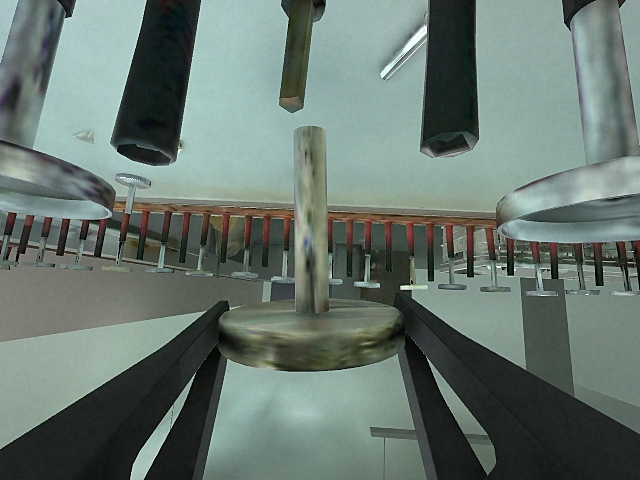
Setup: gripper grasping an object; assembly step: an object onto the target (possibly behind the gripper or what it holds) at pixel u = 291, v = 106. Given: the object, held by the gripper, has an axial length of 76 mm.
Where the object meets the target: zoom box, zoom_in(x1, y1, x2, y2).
zoom_in(250, 60, 410, 220)
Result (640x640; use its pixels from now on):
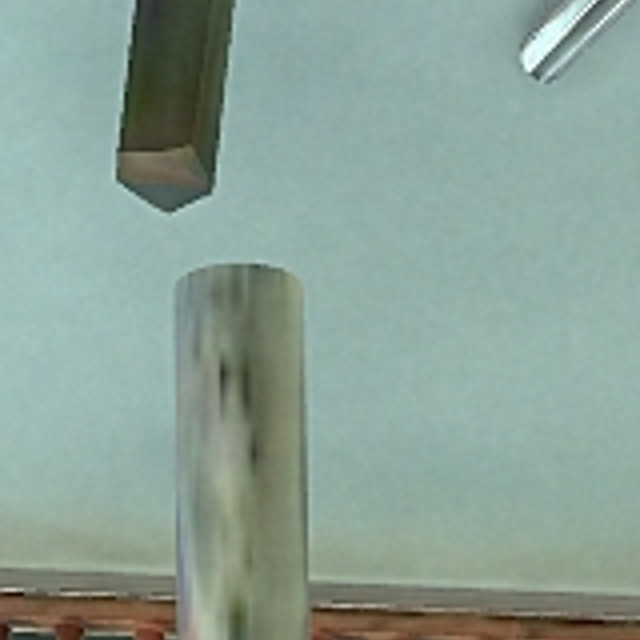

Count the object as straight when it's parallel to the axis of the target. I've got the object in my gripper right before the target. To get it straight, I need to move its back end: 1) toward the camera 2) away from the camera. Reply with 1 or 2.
1

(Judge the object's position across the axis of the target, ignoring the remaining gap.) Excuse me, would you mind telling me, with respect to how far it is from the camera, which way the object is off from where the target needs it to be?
Too far from the camera

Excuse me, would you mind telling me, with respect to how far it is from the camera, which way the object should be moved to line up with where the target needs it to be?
Nearer the camera

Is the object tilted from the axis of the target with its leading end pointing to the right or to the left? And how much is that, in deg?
left, 5°

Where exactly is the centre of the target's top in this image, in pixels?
(165, 184)

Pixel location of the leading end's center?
(238, 292)

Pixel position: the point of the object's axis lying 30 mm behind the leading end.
(243, 605)

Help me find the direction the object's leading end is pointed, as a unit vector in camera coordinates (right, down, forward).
[-0.02, -1.00, 0.06]

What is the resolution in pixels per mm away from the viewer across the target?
7.5

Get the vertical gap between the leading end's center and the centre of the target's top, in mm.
1.1 mm

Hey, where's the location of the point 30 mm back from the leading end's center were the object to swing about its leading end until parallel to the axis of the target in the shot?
(219, 596)

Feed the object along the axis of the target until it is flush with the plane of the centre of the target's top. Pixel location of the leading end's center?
(239, 281)

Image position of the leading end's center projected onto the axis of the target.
(164, 196)
